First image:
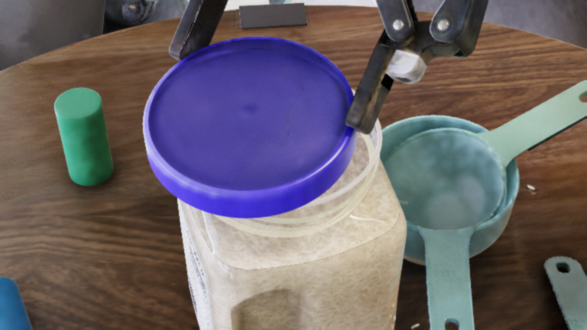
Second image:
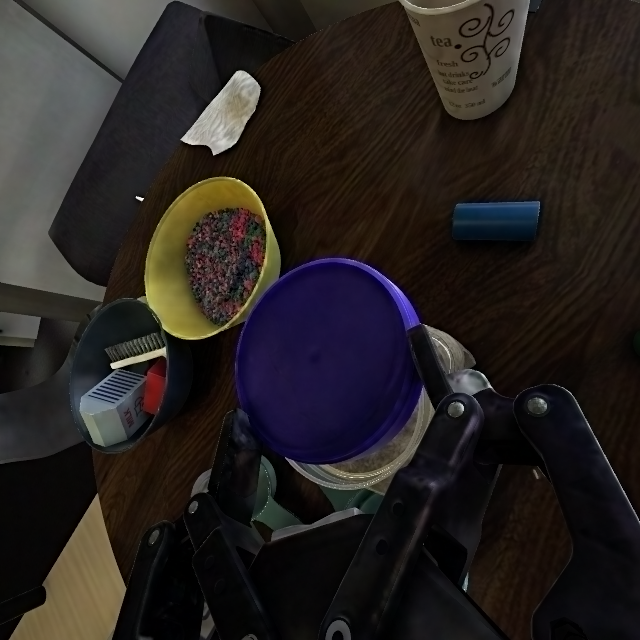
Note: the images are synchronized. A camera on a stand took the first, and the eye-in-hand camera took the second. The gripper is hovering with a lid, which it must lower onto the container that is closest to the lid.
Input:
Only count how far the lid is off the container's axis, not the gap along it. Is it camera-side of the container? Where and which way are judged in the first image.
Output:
Yes.
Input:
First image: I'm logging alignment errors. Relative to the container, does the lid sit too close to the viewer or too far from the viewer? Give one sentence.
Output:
It sits too close to the viewer.
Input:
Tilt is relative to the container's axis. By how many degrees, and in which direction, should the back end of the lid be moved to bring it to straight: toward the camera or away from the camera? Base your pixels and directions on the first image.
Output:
5°, away from the camera
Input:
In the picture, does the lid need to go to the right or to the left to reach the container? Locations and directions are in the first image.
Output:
It needs to go to the right.
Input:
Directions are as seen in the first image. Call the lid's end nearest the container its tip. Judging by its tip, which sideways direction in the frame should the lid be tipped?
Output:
Left
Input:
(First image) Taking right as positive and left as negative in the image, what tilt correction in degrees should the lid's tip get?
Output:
-3°
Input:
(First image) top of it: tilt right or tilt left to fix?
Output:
right
